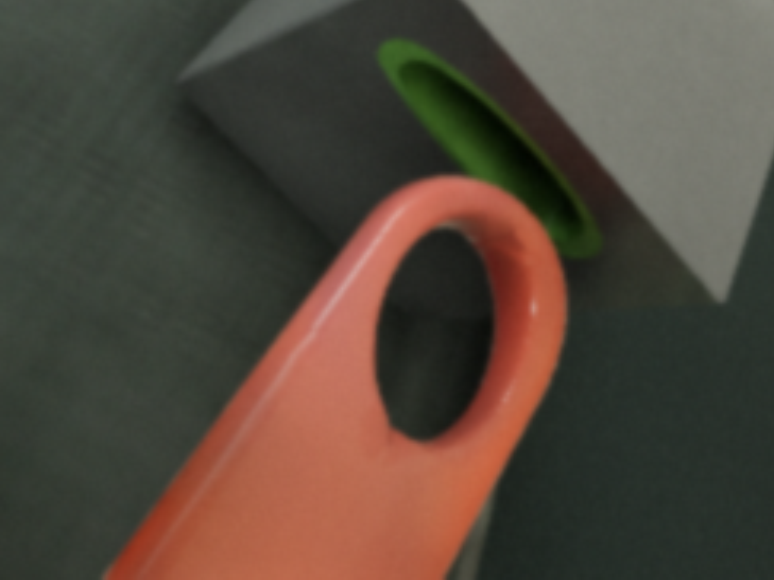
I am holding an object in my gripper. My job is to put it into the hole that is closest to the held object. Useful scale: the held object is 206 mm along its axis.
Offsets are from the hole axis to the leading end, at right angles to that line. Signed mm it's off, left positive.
-4.7 mm
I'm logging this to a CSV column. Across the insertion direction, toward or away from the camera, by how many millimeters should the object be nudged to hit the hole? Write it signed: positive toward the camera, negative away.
2.2
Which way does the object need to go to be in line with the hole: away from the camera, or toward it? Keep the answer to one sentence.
It needs to go toward the camera.
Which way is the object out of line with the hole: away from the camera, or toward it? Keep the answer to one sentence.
It is out of line away from the camera.
